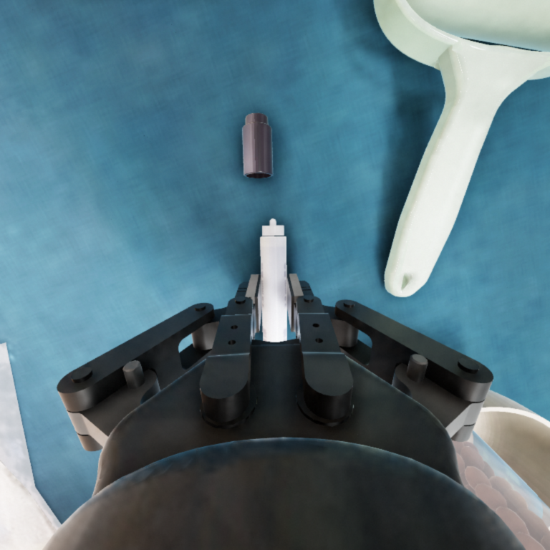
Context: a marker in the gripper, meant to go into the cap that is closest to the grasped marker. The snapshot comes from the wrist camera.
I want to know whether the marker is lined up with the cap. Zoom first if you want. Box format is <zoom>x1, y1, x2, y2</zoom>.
<zoom>180, 120, 350, 290</zoom>
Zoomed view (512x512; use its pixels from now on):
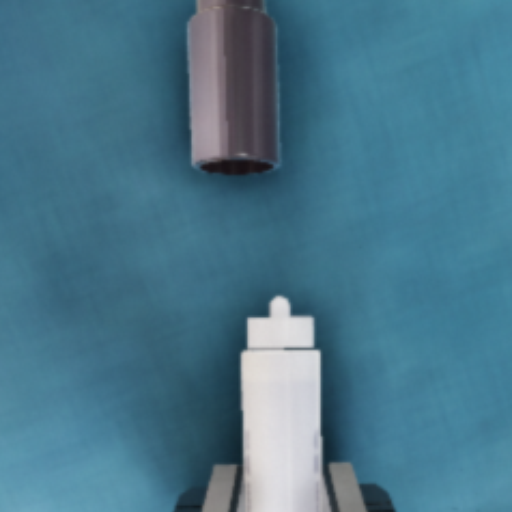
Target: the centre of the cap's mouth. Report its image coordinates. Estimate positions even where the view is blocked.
(236, 167)
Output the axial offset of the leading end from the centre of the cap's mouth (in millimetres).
25.9
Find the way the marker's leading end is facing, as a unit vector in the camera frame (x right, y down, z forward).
[-0.02, -0.98, -0.17]
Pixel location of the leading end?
(279, 296)
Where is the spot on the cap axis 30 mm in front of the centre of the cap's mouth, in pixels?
(241, 317)
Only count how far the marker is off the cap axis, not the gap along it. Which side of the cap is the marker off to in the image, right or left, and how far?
Right, 8.2 mm
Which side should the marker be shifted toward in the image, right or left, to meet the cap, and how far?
Left, 8.2 mm
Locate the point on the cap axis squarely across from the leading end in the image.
(240, 297)
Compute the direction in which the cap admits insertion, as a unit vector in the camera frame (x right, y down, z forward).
[-0.02, -0.98, -0.21]
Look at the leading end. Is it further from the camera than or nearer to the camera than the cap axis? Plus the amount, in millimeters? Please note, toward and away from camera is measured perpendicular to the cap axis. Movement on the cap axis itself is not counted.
2.0 mm nearer
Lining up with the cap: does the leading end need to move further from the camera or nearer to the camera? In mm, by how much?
2.0 mm further
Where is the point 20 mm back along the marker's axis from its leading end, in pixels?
(281, 392)
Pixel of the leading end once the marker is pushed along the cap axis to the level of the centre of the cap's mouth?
(277, 164)
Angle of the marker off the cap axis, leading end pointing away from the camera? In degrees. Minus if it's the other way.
2.3
